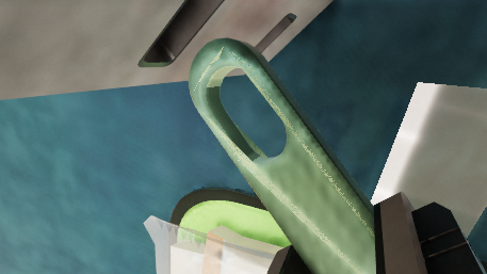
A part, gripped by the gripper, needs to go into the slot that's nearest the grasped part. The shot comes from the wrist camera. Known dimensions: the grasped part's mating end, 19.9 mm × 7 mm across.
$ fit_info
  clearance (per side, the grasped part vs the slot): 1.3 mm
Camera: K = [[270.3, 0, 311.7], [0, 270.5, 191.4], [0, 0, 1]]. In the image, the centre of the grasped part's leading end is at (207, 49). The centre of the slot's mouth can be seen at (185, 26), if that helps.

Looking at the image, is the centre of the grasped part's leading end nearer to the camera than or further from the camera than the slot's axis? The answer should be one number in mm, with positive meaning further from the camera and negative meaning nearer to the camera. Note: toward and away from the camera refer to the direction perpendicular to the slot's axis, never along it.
-0.4

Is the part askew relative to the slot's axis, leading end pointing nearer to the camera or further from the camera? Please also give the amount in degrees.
1.8° further

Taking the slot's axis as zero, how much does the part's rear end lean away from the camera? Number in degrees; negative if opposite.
-1.8

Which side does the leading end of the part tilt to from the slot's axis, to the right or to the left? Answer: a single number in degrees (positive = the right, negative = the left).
3.5

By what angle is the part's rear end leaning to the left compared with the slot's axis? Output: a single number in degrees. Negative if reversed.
3.5
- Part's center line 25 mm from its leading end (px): (275, 148)
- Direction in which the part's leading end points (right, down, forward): [-0.55, -0.81, -0.20]
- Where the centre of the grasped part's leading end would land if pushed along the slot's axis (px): (187, 23)
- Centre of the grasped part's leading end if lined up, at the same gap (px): (205, 52)
